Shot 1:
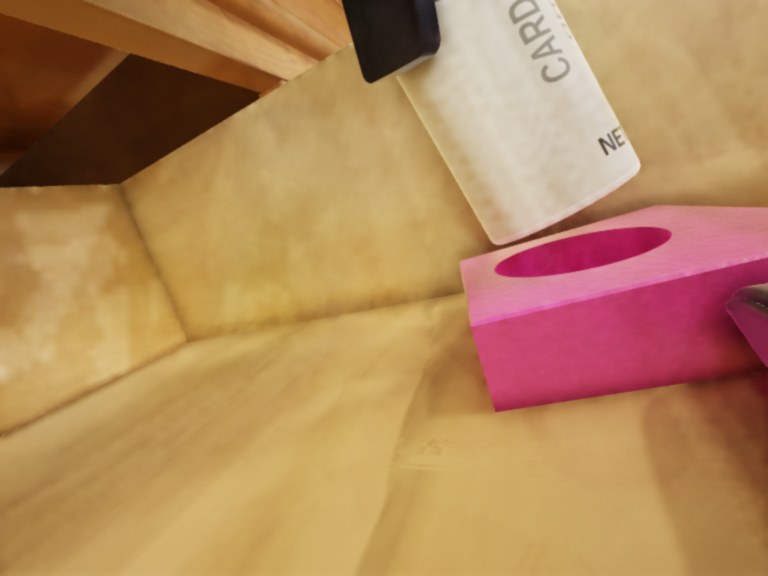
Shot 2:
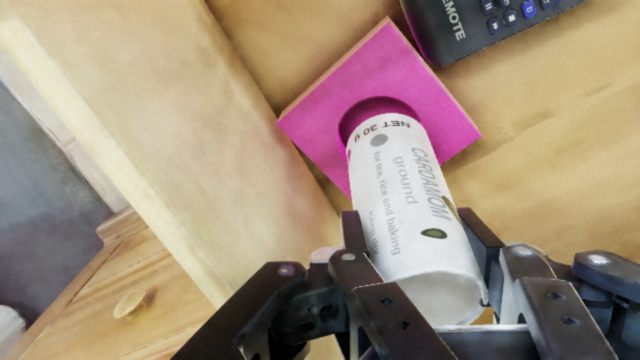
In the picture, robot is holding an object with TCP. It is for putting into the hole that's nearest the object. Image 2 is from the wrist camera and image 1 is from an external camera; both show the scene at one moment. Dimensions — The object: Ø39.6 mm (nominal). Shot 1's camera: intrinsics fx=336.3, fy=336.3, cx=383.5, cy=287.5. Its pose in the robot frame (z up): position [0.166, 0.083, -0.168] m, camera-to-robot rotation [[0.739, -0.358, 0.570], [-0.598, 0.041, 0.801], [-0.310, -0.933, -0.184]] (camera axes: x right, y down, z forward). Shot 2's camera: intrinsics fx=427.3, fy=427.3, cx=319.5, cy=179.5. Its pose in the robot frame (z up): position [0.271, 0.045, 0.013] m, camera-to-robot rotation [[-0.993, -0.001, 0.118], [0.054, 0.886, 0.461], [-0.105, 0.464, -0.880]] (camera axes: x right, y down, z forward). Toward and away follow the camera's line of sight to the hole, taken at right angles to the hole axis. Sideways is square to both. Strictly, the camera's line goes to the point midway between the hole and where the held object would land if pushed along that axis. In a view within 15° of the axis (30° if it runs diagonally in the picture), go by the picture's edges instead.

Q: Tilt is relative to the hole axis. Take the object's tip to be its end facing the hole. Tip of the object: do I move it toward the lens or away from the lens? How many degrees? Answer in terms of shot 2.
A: Away from the lens, 13°
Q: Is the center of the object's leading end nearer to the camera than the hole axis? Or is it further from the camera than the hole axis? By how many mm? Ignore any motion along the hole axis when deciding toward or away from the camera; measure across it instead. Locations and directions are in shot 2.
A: 0.3 mm nearer
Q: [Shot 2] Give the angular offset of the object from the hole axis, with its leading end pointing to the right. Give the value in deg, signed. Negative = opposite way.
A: -6
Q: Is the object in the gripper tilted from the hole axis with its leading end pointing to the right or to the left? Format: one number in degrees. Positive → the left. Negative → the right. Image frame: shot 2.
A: 6
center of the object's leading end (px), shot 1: (559, 209)
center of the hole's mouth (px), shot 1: (572, 251)
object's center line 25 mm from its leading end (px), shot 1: (515, 130)
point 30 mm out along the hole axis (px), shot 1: (549, 147)
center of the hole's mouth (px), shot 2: (379, 138)
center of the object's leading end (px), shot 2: (386, 147)
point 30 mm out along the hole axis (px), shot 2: (380, 163)
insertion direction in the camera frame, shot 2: [0.11, -0.46, 0.88]
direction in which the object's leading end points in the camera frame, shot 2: [-0.03, -0.64, 0.76]
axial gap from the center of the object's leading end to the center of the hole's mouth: 13.0 mm
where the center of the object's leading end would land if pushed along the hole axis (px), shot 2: (385, 137)
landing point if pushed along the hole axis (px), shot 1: (569, 254)
